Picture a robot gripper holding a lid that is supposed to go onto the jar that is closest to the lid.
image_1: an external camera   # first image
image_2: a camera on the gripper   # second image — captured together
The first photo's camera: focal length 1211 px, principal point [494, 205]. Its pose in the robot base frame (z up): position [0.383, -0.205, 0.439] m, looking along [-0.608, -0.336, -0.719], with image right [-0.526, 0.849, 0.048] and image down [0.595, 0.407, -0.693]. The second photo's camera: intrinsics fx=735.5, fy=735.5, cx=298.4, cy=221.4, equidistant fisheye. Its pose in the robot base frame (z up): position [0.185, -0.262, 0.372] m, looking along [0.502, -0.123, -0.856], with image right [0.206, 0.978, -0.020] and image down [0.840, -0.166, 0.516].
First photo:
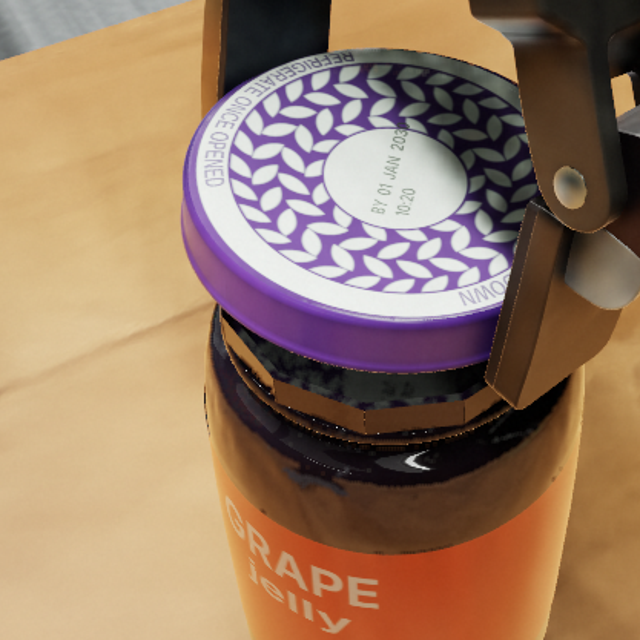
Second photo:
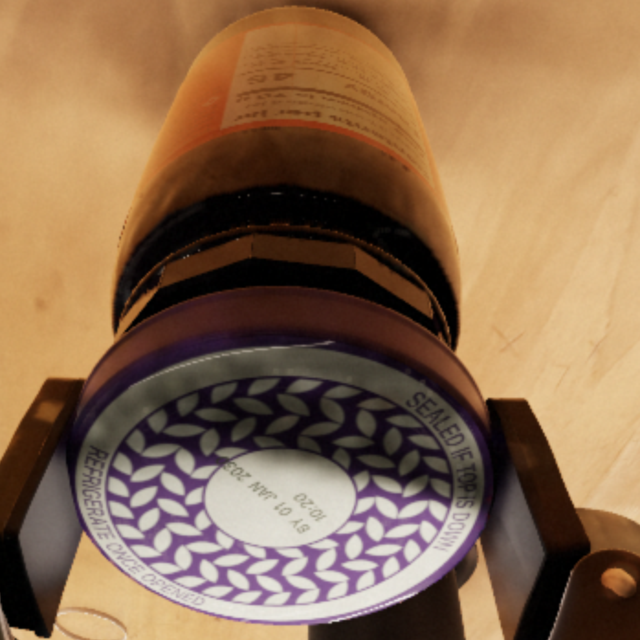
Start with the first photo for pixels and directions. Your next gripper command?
Tilt the lid's rear end 5° to the left and 3° nearer to the camera, pivoting on its leading end. Shift the lid 1.0 mm further from the camera. Then slide it straight on.
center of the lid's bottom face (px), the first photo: [392, 215]
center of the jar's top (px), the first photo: [395, 264]
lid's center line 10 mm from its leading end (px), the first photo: [397, 168]
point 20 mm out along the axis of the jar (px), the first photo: [394, 181]
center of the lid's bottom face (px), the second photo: [281, 463]
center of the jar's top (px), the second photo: [281, 402]
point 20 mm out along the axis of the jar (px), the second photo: [276, 493]
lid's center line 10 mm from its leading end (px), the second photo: [279, 509]
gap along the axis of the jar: 13.2 mm
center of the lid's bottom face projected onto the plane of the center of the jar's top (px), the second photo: [284, 405]
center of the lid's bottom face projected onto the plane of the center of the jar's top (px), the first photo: [393, 268]
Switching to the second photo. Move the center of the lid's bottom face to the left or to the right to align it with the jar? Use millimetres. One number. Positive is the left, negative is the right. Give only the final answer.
0.5
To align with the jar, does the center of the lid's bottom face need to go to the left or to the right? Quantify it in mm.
left, 0.5 mm
